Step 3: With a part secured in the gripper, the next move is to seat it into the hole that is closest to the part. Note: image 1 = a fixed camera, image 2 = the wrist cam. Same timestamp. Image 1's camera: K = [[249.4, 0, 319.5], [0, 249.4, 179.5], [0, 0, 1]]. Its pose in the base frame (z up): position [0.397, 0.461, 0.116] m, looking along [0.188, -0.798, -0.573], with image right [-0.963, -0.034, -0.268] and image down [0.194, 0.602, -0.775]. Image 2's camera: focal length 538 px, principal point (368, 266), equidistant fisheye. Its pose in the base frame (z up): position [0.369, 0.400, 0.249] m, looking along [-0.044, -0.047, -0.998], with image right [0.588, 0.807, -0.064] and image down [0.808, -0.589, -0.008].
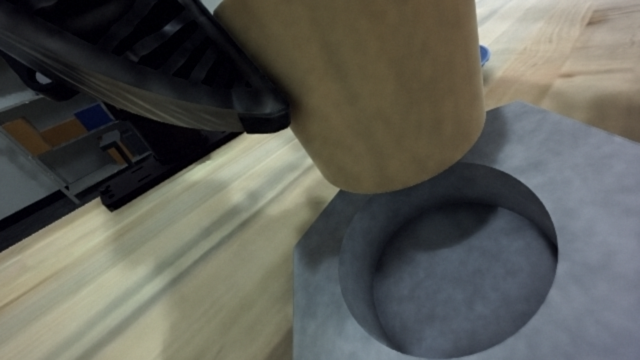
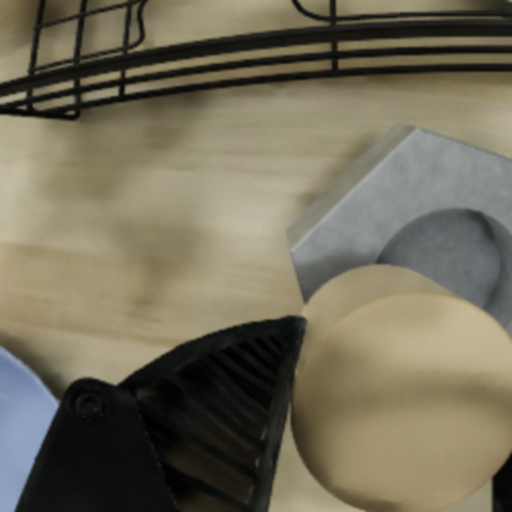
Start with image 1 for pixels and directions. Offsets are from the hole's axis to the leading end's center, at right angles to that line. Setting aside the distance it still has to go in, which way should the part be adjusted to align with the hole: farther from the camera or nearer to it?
Nearer
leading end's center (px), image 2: (378, 350)
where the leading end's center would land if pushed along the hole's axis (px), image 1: (413, 165)
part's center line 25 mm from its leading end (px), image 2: (391, 373)

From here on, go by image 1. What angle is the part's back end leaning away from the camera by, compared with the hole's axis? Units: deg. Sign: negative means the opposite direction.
-6

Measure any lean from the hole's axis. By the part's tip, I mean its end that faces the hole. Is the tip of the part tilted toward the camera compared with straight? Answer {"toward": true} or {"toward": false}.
{"toward": false}
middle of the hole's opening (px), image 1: (419, 238)
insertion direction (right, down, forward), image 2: [-0.19, -0.30, 0.93]
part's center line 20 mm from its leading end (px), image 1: (370, 83)
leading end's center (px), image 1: (390, 132)
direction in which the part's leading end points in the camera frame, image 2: [-0.13, -0.11, 0.98]
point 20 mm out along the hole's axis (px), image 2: (469, 310)
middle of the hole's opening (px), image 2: (450, 289)
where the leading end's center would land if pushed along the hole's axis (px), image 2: (368, 328)
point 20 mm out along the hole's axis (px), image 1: (386, 199)

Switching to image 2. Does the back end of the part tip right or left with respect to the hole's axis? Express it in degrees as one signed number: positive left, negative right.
3

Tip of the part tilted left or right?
Right
